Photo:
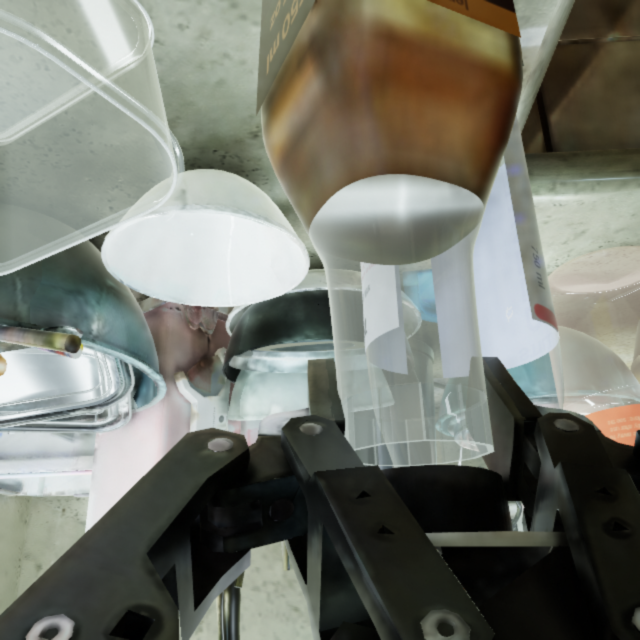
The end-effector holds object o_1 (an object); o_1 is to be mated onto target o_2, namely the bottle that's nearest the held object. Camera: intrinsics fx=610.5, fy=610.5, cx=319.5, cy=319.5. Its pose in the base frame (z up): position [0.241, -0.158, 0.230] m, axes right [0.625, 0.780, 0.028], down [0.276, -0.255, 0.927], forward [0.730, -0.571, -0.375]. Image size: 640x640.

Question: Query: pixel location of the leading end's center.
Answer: (417, 486)
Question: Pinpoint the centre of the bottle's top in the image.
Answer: (416, 454)
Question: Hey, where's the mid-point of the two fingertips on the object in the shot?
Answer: (399, 390)
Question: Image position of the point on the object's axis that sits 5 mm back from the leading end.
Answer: (419, 507)
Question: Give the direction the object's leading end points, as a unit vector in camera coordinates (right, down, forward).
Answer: [-0.03, -0.88, 0.47]
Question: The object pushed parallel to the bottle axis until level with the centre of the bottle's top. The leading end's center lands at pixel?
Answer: (415, 461)
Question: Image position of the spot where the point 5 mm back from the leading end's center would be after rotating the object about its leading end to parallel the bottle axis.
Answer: (419, 507)
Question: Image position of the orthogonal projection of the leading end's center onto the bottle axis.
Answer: (418, 480)
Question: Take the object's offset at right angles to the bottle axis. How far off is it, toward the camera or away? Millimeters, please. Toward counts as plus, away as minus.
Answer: -11 mm
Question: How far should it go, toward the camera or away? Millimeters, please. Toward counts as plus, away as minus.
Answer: +11 mm
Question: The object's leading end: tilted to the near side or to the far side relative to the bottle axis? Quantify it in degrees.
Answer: 6 degrees to the far side
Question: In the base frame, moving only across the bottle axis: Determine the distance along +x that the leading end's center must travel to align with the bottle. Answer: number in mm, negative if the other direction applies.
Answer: -9
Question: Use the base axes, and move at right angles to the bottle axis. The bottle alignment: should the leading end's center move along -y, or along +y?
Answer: +y
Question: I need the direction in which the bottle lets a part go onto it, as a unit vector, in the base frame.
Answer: [0.00, 0.00, -1.00]
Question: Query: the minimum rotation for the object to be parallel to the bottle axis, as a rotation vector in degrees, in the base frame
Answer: [4, 5, 0]
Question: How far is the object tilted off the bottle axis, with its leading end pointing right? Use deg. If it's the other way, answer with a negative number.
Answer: -1
